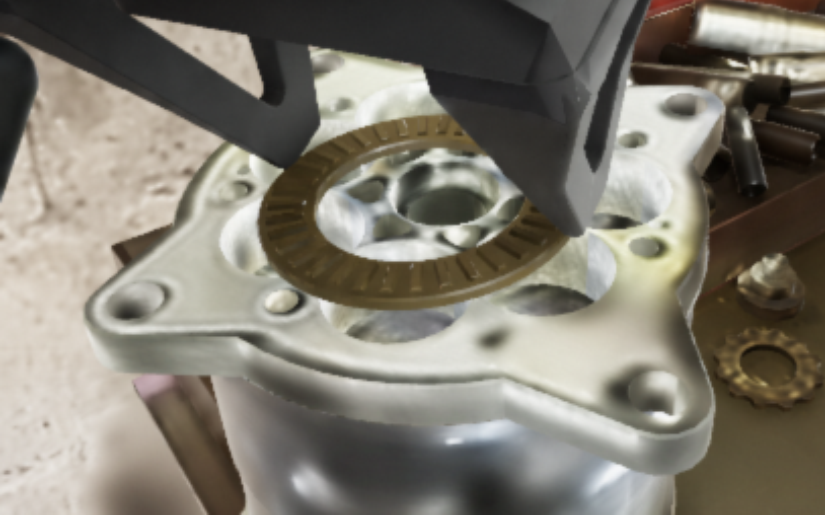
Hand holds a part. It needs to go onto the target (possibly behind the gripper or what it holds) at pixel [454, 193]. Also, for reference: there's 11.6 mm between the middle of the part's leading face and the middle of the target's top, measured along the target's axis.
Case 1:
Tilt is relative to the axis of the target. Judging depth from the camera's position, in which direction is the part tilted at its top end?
Away from the camera's position
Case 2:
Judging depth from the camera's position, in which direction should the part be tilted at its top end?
Toward the camera's position
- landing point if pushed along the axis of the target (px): (424, 248)
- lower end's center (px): (421, 204)
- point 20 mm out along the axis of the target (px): (450, 117)
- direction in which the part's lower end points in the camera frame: [0.06, 0.83, 0.56]
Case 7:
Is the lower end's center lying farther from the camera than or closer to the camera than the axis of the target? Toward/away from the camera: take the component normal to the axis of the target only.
closer
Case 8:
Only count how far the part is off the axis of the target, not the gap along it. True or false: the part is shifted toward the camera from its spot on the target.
True
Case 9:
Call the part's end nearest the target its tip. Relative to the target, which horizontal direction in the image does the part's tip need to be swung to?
Left
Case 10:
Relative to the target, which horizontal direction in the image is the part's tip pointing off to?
Right
